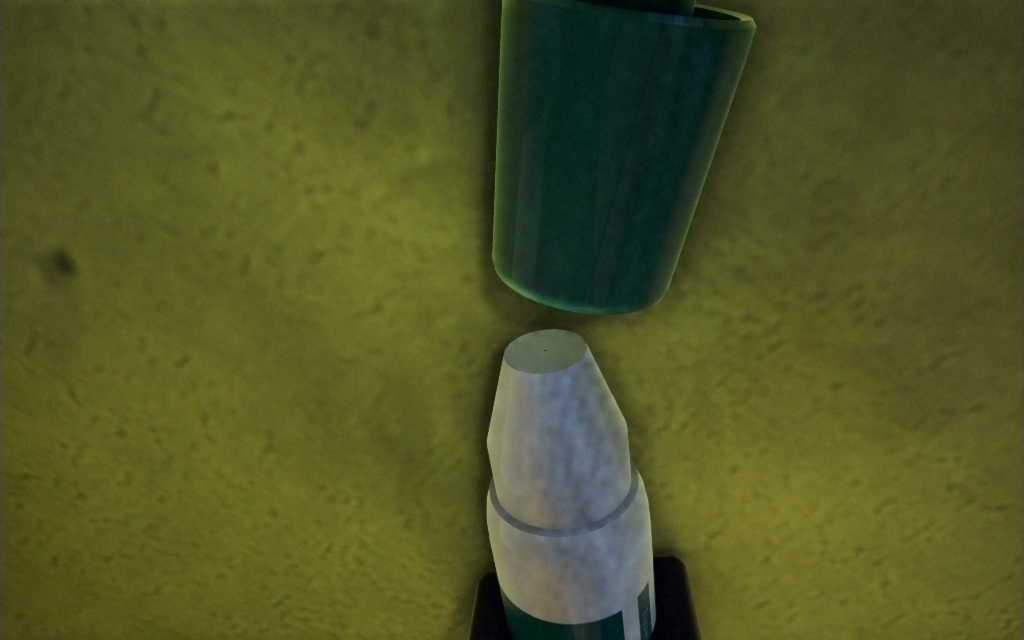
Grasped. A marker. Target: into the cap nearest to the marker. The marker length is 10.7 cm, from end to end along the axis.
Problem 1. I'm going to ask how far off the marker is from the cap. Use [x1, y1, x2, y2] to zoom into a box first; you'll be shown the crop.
[290, 140, 790, 640]
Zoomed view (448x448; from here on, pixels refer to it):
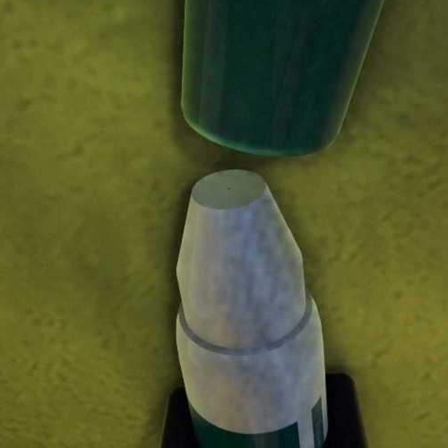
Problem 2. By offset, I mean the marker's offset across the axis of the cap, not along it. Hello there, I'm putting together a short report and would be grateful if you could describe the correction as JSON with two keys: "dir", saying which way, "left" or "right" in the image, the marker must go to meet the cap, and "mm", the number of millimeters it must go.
{"dir": "right", "mm": 1.9}
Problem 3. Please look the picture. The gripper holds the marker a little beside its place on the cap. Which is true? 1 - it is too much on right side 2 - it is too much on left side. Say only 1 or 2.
2
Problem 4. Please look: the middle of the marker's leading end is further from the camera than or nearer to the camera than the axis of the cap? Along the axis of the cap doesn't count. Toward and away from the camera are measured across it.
nearer
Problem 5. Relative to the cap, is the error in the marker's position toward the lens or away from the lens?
Toward the lens
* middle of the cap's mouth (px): (259, 119)
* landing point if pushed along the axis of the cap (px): (240, 119)
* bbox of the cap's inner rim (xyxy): [187, 90, 331, 154]
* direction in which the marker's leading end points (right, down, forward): [-0.14, -0.87, -0.48]
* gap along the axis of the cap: 8.2 mm
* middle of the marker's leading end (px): (228, 188)
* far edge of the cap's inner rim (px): (263, 92)
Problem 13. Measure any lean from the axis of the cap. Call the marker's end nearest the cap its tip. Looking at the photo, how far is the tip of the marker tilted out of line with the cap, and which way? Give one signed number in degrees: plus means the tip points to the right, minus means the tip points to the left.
-15°
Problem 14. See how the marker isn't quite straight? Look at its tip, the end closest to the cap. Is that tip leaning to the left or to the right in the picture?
Left
